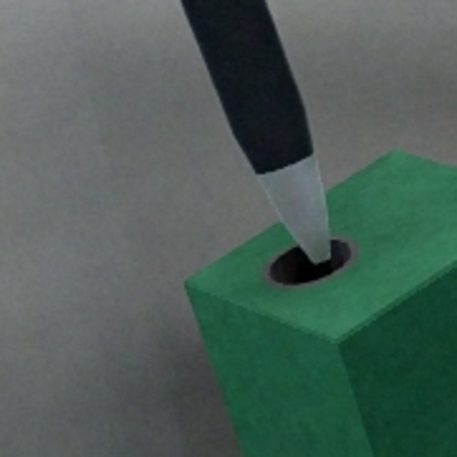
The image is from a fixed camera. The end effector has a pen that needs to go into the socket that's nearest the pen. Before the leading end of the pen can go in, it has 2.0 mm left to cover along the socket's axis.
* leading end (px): (322, 260)
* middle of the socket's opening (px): (310, 261)
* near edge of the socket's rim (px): (316, 280)
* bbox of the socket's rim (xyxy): [268, 239, 351, 284]
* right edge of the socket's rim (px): (351, 248)
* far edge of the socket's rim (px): (304, 243)
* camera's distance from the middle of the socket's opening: 38.3 cm
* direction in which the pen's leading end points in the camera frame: [0.36, 0.92, 0.13]
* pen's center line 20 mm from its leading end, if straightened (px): (280, 129)
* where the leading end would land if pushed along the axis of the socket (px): (326, 272)

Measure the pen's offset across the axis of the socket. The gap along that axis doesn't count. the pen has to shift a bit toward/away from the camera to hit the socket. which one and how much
away, 4.6 mm

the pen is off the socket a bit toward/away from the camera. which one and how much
toward, 4.6 mm

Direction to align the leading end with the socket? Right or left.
left

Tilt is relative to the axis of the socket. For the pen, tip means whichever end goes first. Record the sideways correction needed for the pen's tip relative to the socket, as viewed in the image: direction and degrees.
Left, 3°

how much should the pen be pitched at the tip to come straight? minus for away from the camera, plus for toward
-17°

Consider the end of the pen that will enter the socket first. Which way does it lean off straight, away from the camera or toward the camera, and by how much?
Toward the camera, 17°
